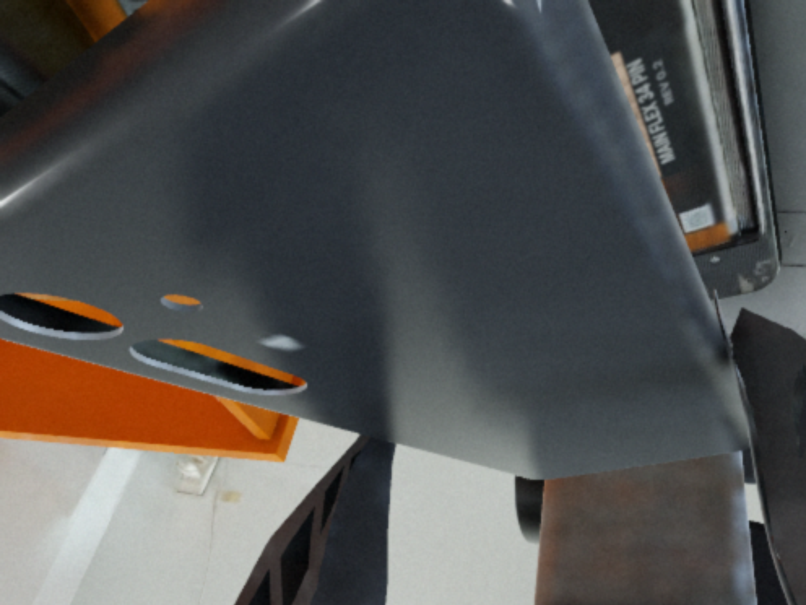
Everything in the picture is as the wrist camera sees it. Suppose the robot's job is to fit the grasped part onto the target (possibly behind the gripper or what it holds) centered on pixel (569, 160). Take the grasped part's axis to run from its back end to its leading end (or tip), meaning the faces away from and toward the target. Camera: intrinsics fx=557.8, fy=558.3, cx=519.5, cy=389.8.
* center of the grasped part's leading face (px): [525, 379]
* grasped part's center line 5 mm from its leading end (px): [527, 402]
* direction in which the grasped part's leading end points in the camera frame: [-0.07, -0.95, 0.31]
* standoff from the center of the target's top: 54.7 mm
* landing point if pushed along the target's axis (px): [547, 192]
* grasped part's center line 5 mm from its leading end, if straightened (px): [523, 400]
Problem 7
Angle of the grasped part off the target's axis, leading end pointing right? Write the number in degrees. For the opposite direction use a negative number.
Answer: -10
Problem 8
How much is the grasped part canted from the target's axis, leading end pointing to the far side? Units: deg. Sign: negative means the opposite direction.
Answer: -11
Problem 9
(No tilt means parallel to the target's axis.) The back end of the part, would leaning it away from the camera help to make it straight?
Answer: No
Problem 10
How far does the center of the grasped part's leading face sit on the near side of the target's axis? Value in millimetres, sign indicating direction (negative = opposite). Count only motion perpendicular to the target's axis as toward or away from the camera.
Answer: -10.0
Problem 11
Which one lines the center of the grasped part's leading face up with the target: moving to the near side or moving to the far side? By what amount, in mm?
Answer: near side, 10.0 mm
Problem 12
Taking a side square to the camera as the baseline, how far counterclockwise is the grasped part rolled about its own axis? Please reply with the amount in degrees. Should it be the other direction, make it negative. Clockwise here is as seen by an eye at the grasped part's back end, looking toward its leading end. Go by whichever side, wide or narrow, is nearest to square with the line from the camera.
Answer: +25
